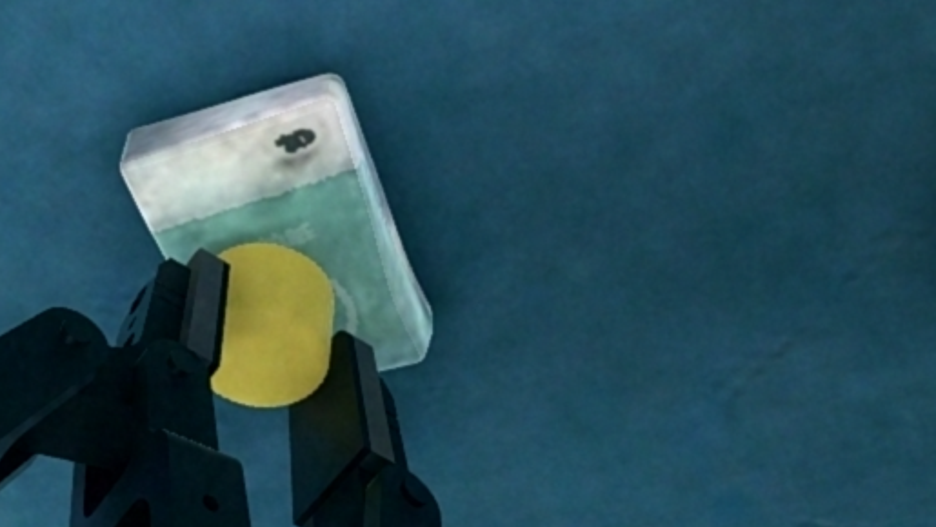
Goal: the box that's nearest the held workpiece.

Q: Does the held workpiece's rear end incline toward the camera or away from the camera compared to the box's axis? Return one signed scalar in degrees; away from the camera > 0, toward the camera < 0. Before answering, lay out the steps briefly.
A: Leading end at [266, 294]
10 mm back along its center line: [261, 326]
If it were straight, that would be at [263, 323]
The difference has a component of 3.5 px away from the camera
At about 3.72 px/mm, that's 3.5 / 3.72 = 0.9 mm
Its rear end leans asin(0.9 / 10) = 5° that way, so its leading end points toward the camera
=> 5

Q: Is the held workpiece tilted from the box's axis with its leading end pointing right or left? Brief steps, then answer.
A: Leading end at [266, 294]
10 mm back along its center line: [261, 326]
If it were straight, that would be at [263, 323]
The difference has a component of 1.7 px left
At about 4.72 px/mm, that's 1.7 / 4.72 = 0.4 mm
Its rear end leans asin(0.4 / 10) = 2° that way, so its leading end points right
=> Right

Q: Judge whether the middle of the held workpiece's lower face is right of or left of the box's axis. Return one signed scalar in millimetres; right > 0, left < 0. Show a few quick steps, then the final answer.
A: Leading end at [266, 294], box at [279, 267]
Gap along the axis ≈ 6.2 mm
Pushed straight on, it lands at [268, 278]
Its miss has a component of 10.2 px left
Scale that way ≈ 4.42 px/mm
Offset = 10.2 / 4.42 = 2.3 mm
=> -2.3

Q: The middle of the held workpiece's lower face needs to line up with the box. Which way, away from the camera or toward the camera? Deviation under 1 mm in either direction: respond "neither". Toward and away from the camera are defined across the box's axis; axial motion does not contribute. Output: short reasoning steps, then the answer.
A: Leading end at [266, 294], box at [279, 267]
Gap along the axis ≈ 6.2 mm
Pushed straight on, it lands at [268, 278]
Its miss has a component of 12.2 px away from the camera
Scale that way ≈ 3.6 px/mm
Offset = 12.2 / 3.6 = 3.4 mm
=> Toward

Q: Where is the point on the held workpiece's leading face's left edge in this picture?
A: [199, 285]

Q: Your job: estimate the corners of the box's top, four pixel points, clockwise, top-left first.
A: [115, 165], [331, 97], [432, 363], [236, 405]

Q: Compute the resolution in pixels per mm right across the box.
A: 4.4
